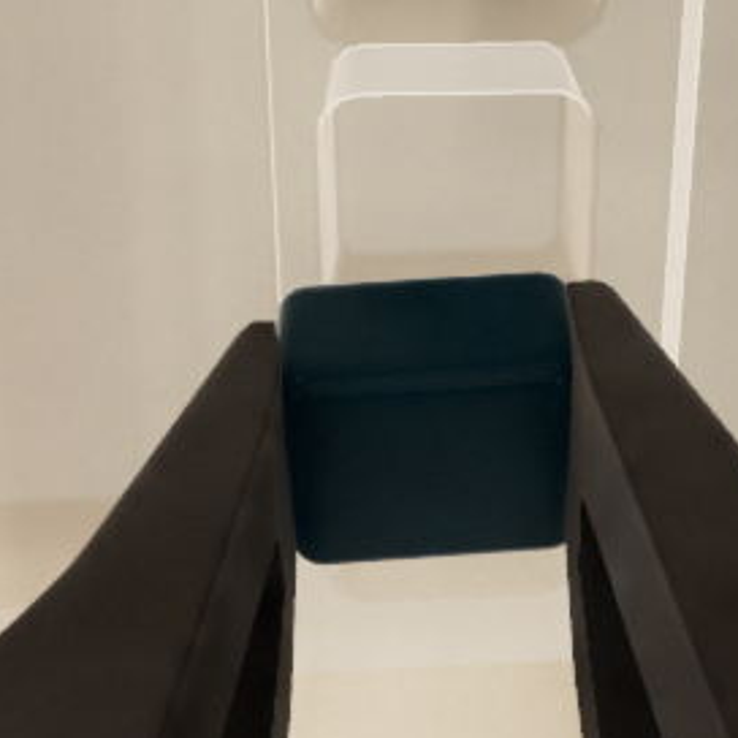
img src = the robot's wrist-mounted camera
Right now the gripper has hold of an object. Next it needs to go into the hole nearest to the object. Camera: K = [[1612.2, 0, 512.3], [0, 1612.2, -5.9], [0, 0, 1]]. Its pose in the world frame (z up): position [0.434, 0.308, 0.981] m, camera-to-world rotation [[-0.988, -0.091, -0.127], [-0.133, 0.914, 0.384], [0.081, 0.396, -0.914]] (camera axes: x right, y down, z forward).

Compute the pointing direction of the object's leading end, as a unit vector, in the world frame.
[0.02, -0.20, -0.98]
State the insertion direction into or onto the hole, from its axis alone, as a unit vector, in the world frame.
[0.00, 0.00, -1.00]
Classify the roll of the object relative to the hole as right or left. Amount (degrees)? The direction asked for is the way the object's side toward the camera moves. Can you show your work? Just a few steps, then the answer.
Across its leading end, its midline runs from x=289, y=374 to x=566, y=357
Matched to the hole, that would run from x=289, y=370 to x=565, y=362
So it's rolled about 3° left
So: Left, 3°
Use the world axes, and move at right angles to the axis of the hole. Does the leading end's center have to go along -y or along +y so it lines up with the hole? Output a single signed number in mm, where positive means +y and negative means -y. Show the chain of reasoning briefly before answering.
Move right ≈ 3.0 mm, along [-0.98, -0.18, 0.00]
Move to the far side ≈ -2.6 mm, along [-0.18, 0.98, 0.00]
y: 3.0 × -0.18 + -2.6 × 0.98 = -3.1 mm
So: -3.1
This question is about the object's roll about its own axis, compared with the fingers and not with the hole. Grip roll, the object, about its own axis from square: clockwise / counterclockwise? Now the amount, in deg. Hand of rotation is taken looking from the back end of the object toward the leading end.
Counterclockwise, 1°
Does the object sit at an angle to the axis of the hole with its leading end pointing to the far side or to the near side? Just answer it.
Near side
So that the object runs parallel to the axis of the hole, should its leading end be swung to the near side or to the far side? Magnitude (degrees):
Far side, 11°
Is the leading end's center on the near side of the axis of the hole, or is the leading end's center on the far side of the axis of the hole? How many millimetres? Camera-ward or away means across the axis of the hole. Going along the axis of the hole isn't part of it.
Far side, 2.6 mm
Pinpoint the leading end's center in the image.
x=428, y=366
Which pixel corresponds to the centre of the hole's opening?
x=456, y=223
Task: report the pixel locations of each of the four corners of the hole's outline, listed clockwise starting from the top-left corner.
x=315, y=98, x=599, y=94, x=587, y=339, x=321, y=346
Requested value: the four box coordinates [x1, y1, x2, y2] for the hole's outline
[315, 94, 599, 346]
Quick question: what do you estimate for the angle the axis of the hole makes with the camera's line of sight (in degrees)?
32°
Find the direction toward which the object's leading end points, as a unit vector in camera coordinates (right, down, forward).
[-0.08, -0.57, 0.82]
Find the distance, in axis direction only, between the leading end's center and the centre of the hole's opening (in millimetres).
15.0 mm
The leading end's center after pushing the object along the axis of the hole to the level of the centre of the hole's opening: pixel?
x=422, y=254
